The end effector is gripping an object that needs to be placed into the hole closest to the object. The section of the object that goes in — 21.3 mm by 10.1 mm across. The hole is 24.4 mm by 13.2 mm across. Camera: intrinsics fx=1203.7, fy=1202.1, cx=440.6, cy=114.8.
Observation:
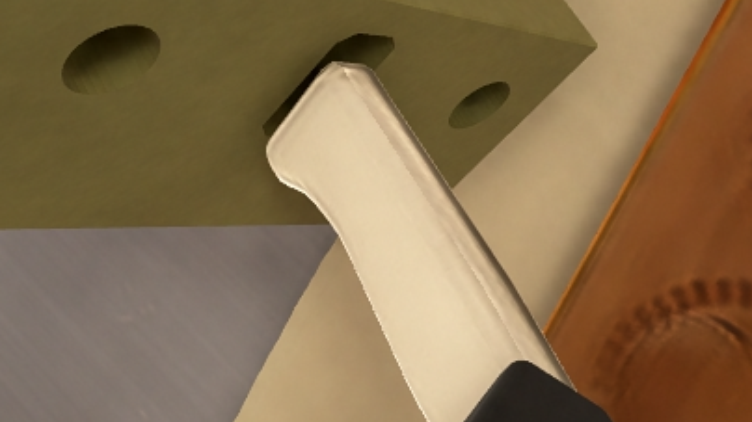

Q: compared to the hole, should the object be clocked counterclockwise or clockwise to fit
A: clockwise

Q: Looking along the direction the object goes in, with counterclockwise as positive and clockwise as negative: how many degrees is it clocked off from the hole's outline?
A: 2.5°

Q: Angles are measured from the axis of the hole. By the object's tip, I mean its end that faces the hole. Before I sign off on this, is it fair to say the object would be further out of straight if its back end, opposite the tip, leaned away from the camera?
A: No

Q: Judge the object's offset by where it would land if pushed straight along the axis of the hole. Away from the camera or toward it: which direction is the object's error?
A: Toward the camera.

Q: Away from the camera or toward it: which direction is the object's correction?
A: Away from the camera.

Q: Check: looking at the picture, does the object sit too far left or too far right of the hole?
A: Too far left

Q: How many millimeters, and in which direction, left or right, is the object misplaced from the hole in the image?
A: 3.3 mm, left
